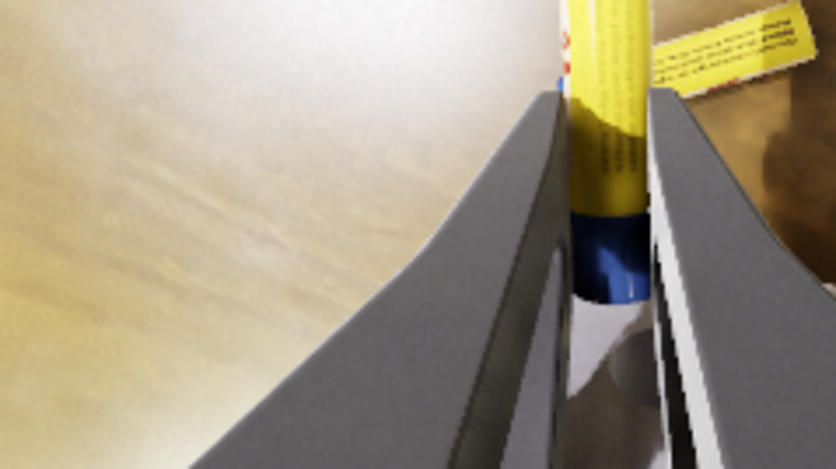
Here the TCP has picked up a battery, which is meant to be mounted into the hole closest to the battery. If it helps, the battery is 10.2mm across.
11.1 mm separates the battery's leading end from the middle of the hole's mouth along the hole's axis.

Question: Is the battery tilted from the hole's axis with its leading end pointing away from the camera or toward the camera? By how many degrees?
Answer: toward, 21°
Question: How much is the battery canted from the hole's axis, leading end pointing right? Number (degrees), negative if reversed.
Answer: 0
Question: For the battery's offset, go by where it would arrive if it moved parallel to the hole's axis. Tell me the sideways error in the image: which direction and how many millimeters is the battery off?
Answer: Left, 5.6 mm
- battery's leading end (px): (616, 299)
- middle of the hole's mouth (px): (665, 366)
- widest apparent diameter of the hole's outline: 111 px
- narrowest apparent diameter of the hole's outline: 82 px
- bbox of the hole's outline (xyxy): [610, 327, 721, 410]
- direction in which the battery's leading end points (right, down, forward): [0.04, 1.00, 0.09]
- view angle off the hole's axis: 45°
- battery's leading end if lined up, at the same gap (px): (664, 294)
